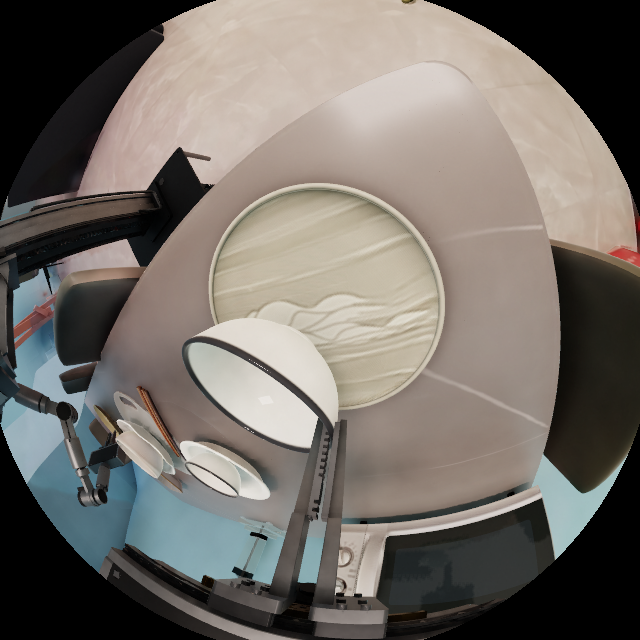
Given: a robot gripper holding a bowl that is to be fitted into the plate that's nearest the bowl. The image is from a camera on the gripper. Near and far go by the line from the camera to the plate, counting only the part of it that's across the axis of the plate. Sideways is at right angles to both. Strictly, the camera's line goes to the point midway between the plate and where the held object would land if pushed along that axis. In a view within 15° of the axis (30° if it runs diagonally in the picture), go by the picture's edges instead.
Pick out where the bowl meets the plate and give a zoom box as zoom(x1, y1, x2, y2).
zoom(150, 160, 530, 540)
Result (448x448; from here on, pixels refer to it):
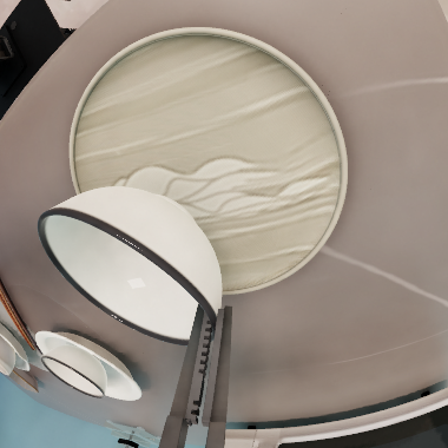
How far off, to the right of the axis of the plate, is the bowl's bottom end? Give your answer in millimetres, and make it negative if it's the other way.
-2.6
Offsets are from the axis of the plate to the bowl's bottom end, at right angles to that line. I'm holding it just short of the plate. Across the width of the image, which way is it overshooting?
To the left.
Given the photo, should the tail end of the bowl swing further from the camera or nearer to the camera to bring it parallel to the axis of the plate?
nearer
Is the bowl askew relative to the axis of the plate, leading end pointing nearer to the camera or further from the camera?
nearer
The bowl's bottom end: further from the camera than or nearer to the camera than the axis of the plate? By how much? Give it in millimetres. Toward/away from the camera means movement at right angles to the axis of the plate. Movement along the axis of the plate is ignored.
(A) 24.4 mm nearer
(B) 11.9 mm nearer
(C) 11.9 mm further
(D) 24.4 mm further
D
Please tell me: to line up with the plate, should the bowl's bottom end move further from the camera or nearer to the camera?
nearer
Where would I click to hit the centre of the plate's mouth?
x=192, y=187
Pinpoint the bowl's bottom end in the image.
x=165, y=222
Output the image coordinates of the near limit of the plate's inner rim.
x=277, y=56
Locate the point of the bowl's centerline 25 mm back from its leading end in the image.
x=146, y=249
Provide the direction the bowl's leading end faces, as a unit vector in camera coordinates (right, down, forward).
[0.38, -0.59, 0.72]
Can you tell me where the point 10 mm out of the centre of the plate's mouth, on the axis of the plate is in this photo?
x=188, y=193
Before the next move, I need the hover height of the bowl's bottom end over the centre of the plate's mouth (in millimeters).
15.7 mm
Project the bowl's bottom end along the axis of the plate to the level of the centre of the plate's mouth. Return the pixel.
x=173, y=210
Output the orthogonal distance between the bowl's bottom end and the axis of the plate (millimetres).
24.5 mm
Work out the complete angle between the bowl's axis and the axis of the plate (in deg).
16 degrees
